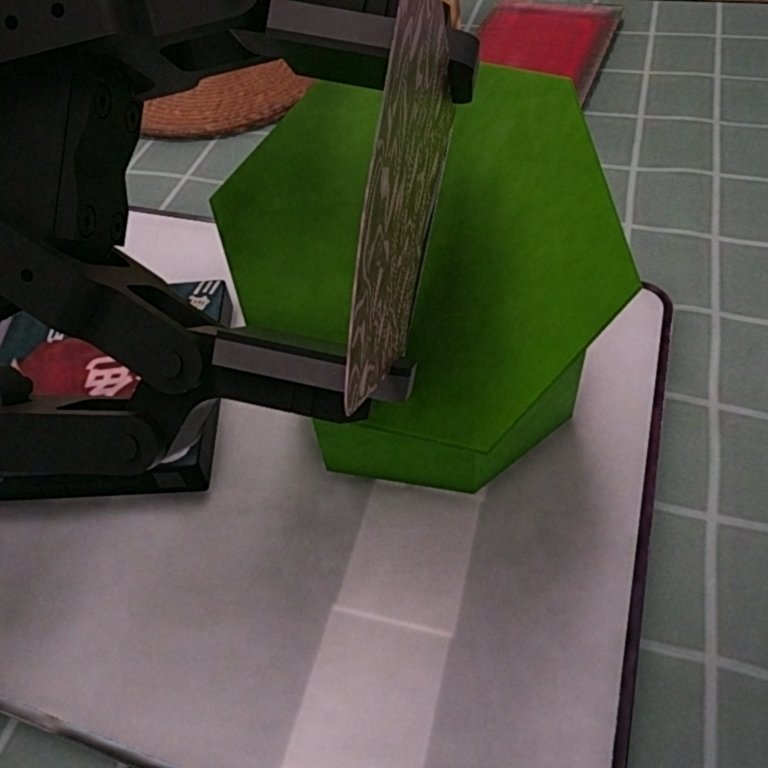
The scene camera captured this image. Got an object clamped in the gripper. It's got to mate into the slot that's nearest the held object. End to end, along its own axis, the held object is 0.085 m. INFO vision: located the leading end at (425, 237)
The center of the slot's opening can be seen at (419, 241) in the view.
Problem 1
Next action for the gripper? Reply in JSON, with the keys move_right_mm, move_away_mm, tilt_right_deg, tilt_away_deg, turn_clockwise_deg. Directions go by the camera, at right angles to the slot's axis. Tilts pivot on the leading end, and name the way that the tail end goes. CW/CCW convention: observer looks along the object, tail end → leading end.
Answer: {"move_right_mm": -1.5, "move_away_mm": 0.6, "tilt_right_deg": 3, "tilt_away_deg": 10, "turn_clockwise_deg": 0}
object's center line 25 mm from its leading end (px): (417, 226)
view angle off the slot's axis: 15 degrees
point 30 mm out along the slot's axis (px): (415, 200)
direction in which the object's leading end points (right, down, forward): [0.12, -0.12, 0.99]
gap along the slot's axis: 5 mm
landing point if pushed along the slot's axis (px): (426, 243)
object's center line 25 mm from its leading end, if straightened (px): (423, 202)
